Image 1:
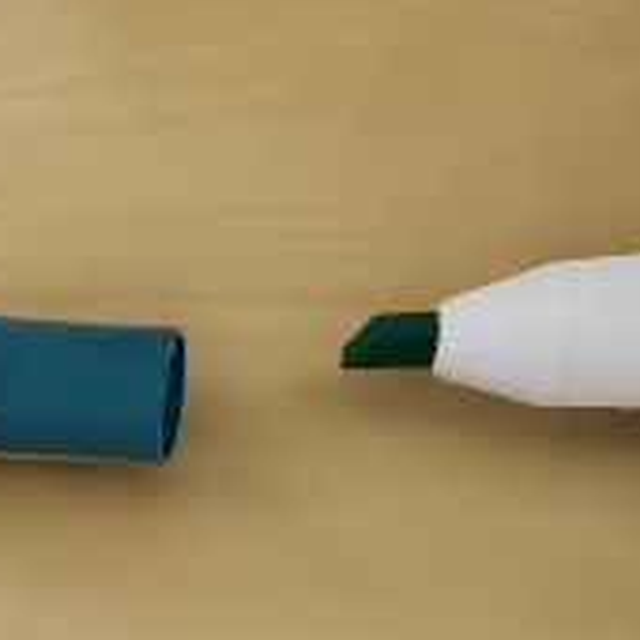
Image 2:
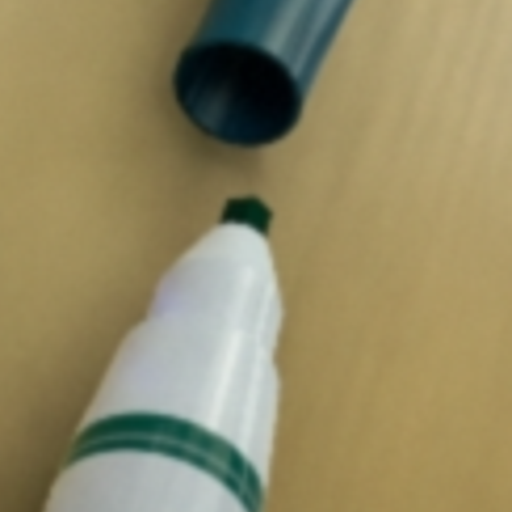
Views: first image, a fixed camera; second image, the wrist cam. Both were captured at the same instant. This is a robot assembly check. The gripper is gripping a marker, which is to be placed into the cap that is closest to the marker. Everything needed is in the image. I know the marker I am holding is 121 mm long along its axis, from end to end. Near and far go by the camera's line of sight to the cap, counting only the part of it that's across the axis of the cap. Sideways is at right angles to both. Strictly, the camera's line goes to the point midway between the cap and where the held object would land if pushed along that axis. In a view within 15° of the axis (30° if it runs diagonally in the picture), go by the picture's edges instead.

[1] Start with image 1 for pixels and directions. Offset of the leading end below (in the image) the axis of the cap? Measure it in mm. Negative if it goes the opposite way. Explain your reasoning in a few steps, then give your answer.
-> Leading end at (341, 349), cap at (173, 397)
Gap along the axis ≈ 14.7 mm
Pushed straight in, it lands at (180, 344)
Its miss has a component of 53.2 px up in the image
Scale that way ≈ 9.91 px/mm
Offset = 53.2 / 9.91 = 5.4 mm
Final answer: -5.4
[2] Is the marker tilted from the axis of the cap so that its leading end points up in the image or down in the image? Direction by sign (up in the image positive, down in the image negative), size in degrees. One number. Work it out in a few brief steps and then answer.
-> Leading end at (341, 349)
20 mm back along its center line: (609, 340)
If it were straight, that would be at (606, 356)
The difference has a component of 17.0 px up in the image
At about 12.29 px/mm, that's 17.0 / 12.29 = 1.4 mm
Its tail end leans asin(1.4 / 20) = 4° that way, so its leading end points down in the image
Final answer: -4
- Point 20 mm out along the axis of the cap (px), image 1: (397, 409)
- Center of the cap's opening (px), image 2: (237, 93)
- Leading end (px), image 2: (246, 201)
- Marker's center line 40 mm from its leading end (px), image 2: (149, 508)
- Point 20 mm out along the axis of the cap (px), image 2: (181, 213)
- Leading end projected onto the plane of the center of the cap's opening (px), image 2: (283, 114)
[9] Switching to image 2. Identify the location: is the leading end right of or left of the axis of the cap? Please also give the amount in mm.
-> Right, 5.4 mm
